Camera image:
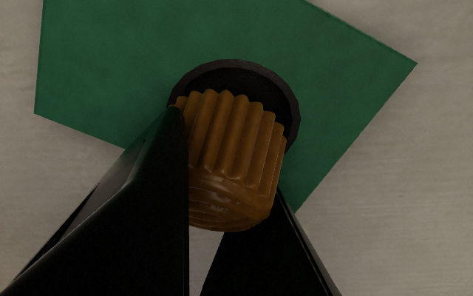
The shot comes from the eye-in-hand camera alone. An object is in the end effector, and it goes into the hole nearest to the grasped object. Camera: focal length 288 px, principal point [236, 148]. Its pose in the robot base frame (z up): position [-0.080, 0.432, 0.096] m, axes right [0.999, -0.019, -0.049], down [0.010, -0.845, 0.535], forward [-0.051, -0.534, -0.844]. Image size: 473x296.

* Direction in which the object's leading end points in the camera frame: [0.19, -0.75, 0.64]
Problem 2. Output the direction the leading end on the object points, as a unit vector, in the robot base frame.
[0.14, 0.29, -0.95]
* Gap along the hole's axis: 6 mm
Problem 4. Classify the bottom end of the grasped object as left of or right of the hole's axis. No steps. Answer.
Left
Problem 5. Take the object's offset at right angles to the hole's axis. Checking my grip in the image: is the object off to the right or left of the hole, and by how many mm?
Left, 2 mm
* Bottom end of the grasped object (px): [225, 133]
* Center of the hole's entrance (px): [232, 122]
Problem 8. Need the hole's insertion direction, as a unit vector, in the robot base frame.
[0.00, 0.00, -1.00]
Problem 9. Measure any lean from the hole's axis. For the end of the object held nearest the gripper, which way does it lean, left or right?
left
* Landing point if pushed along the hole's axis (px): [226, 122]
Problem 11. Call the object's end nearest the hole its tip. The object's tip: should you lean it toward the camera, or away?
away
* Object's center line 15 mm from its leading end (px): [210, 184]
